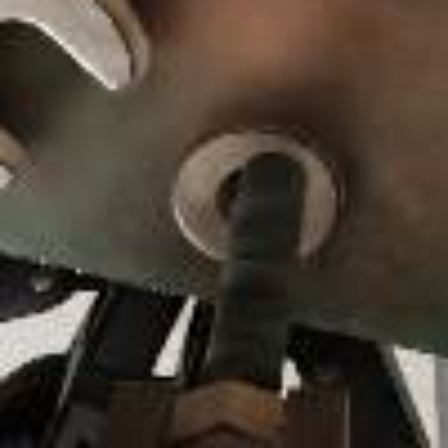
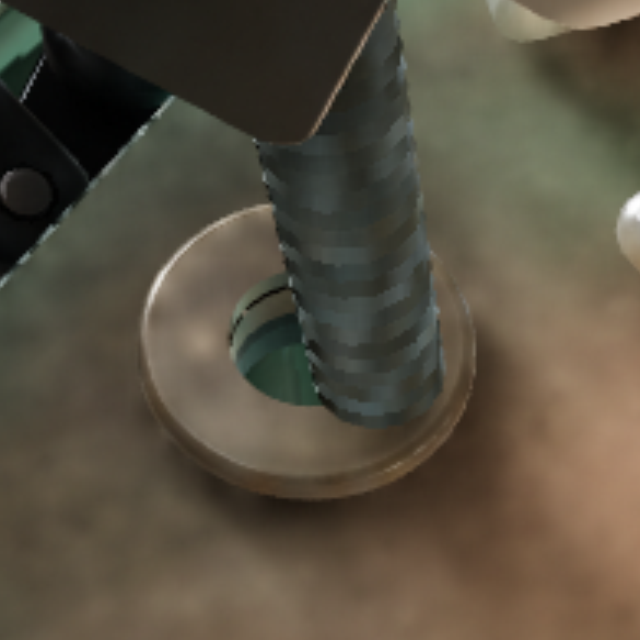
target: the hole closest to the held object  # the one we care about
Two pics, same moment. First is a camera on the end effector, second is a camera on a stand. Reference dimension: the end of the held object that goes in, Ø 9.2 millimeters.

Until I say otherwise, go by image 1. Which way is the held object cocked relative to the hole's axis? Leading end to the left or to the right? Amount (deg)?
right, 1 degree
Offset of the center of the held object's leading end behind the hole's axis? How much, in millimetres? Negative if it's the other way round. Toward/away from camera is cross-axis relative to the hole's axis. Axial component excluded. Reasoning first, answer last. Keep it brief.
Image 1: leading end at (275, 173), hole at (256, 200)
Image 2: leading end at (380, 379), hole at (308, 338)
Let g be the gap along the axis, d the offset away from image 1's camera, and s the offset to the right in image 1
s ≈ 2.1 mm
In image 1 it looks -3.8 mm out along the axis: 0.57 g + 0.82 d - 0.01 s = -3.8
In image 2 it looks 4.9 mm across the axis (right is positive): -0.89 d - 0.46 s = 4.9
Solving: g = 2.9 mm, d = -6.6 mm
=> -6.6
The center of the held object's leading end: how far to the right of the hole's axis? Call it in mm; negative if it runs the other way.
2.1
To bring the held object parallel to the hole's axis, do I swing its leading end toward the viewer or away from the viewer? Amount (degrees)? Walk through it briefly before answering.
If it were straight, the held object would be seen about 33° from end-on
It's seen about 43° from end-on
Its tail end leans 43 - 33 = 10° away from the viewer, so its leading end points toward the viewer
=> away, 10 degrees
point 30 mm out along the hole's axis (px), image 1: (235, 348)
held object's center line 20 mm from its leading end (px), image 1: (257, 287)
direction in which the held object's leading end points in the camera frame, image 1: [0.08, -0.51, 0.86]
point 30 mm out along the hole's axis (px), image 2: (306, 60)
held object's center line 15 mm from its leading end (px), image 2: (354, 238)
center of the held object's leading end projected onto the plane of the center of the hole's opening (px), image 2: (379, 400)
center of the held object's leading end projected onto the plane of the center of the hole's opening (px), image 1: (276, 161)
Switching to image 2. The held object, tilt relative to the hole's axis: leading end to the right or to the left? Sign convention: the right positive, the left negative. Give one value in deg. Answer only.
8
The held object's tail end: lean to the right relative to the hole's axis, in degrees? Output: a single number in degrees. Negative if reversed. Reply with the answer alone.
-8
